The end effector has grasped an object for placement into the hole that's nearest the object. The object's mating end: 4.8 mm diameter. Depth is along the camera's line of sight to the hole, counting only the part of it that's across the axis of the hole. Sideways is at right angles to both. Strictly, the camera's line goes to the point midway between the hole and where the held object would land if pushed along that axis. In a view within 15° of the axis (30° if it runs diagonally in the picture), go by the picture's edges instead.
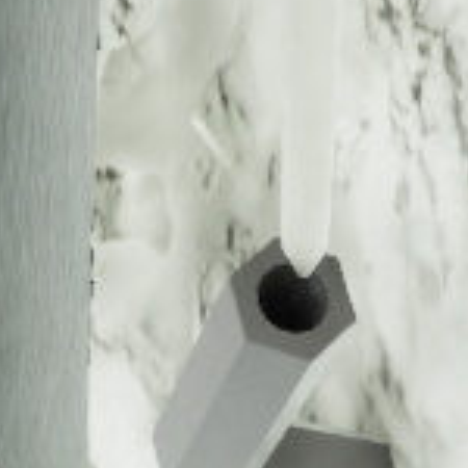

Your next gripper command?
Swing the object's rear end 10.1° right and 8.3° away from the camera, pivoting on its leading end. Then push it straight in.
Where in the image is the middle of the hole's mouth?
[293, 297]
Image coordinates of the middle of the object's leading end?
[303, 271]
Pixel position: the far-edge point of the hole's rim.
[309, 268]
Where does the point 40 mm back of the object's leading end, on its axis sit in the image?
[309, 95]
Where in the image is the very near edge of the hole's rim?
[276, 327]
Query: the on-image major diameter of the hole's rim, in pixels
74 px
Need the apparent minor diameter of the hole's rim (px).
66 px
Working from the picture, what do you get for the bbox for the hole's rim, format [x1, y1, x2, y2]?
[257, 263, 328, 333]
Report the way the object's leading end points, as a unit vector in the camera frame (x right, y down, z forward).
[-0.04, 0.52, 0.85]
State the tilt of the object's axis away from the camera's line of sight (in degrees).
22.3°
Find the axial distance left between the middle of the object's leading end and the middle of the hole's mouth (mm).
7.3 mm
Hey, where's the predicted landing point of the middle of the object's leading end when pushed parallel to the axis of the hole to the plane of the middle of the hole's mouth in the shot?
[288, 299]
